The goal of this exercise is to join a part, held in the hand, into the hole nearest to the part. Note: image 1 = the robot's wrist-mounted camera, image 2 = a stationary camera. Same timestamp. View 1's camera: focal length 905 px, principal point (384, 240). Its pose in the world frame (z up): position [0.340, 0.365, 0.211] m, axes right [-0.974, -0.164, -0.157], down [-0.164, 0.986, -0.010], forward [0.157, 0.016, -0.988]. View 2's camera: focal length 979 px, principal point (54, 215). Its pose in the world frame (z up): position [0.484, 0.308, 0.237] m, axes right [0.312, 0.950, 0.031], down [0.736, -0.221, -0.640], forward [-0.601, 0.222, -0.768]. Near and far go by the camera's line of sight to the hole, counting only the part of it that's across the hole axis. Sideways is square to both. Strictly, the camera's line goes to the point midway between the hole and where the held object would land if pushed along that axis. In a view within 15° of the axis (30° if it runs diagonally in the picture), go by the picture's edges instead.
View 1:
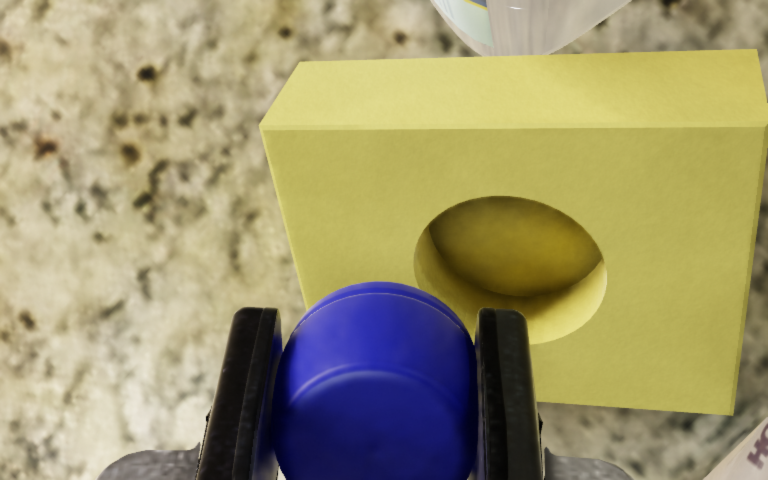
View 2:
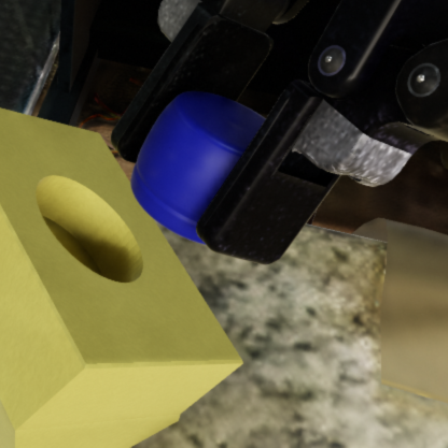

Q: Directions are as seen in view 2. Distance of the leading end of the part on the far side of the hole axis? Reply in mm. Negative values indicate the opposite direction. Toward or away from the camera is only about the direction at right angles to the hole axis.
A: -11.1
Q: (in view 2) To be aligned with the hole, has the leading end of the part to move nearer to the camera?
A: No
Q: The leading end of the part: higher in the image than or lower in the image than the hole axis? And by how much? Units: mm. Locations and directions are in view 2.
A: Lower, 12.9 mm
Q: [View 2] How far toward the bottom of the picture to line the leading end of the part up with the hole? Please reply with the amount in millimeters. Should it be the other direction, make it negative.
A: -12.9
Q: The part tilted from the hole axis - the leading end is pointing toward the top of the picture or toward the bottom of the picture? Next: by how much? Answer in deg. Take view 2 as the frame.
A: Down, 17°
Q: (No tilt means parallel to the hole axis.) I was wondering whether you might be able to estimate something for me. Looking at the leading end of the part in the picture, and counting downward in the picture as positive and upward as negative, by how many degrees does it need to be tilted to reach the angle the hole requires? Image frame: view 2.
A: -17°
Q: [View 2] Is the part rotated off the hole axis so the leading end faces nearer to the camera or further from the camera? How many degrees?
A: Further, 5°
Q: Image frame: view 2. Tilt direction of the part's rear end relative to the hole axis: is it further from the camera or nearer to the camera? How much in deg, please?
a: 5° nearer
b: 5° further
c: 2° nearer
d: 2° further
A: a
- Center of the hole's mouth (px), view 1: (507, 274)
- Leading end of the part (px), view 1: (381, 359)
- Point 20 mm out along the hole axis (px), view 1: (492, 353)
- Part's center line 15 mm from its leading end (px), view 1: (377, 415)
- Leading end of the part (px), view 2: (188, 209)
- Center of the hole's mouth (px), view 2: (90, 227)
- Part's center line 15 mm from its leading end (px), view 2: (217, 154)
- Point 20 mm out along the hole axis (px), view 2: (143, 175)
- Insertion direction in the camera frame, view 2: [-0.62, 0.64, 0.46]
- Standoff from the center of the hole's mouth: 26.5 mm
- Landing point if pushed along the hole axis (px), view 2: (112, 280)
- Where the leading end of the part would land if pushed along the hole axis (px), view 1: (414, 256)
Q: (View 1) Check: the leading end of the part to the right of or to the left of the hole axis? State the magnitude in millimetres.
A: Left, 17.0 mm
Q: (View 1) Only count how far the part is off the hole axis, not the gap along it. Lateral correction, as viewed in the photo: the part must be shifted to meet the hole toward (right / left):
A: Right
